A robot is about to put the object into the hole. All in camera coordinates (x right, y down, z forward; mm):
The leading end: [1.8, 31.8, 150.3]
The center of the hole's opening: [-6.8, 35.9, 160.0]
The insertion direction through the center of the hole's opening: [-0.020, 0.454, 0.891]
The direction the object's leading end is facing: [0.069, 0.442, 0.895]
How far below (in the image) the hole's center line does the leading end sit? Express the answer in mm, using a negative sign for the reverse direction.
0.7

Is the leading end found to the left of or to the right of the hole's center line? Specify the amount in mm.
right, 8.4 mm

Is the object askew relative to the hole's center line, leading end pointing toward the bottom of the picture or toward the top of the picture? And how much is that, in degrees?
up, 0.8°

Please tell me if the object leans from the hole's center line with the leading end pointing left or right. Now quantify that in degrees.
right, 5.1°
